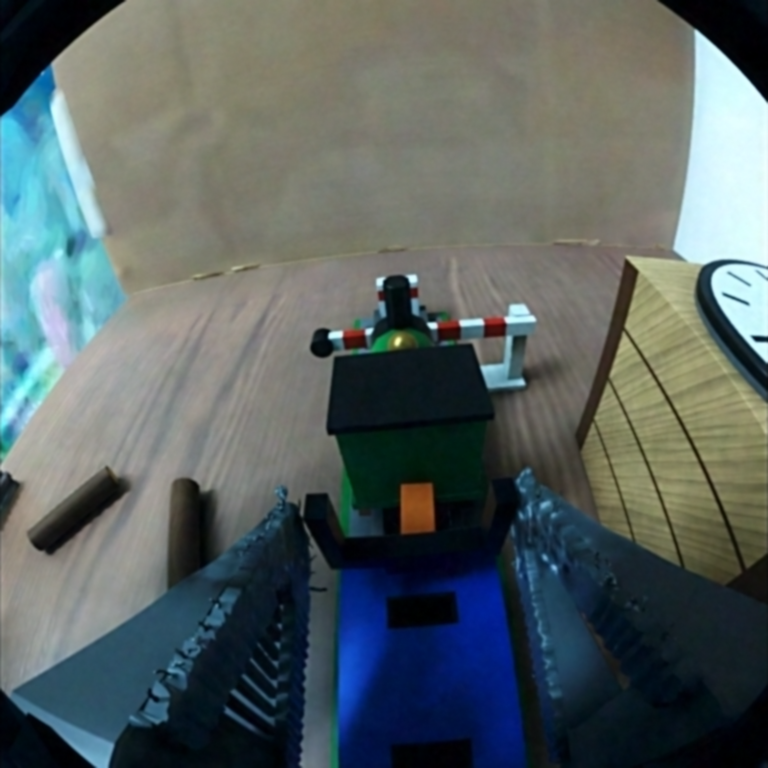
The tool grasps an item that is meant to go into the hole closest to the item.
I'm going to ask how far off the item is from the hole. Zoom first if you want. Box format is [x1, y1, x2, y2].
[340, 470, 520, 650]
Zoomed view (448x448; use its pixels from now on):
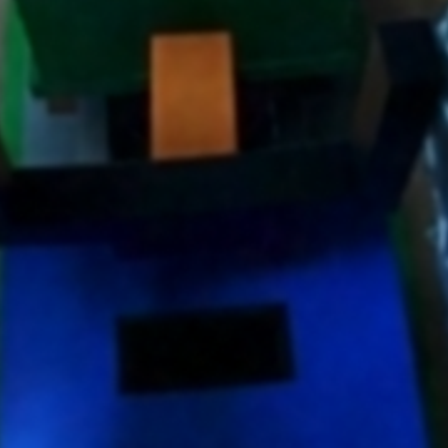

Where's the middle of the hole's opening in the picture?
[204, 349]

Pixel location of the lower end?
[188, 236]

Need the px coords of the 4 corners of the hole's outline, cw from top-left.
[122, 322], [280, 308], [288, 374], [124, 388]

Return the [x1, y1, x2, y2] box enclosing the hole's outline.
[122, 308, 288, 388]

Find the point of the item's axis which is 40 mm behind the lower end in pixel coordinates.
[176, 89]

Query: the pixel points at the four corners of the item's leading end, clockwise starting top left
[116, 217], [256, 205], [262, 254], [118, 265]

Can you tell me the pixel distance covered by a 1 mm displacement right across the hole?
7.4

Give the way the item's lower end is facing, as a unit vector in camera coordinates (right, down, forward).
[0.10, 0.75, 0.65]

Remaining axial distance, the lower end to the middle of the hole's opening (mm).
Hard to tell when looking along the axis: about 4 to 19 mm. A side view would help.

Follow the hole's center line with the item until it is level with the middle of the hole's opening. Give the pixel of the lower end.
[190, 253]

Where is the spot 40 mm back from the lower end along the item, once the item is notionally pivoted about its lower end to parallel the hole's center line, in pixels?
[173, 94]

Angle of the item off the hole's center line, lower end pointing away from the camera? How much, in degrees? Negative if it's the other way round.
-1

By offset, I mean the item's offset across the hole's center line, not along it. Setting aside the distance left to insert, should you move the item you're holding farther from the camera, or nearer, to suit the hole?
Nearer

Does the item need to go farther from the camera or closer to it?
Closer to the camera, by 14.8 mm.

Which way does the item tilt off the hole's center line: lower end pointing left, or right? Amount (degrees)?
0 degrees
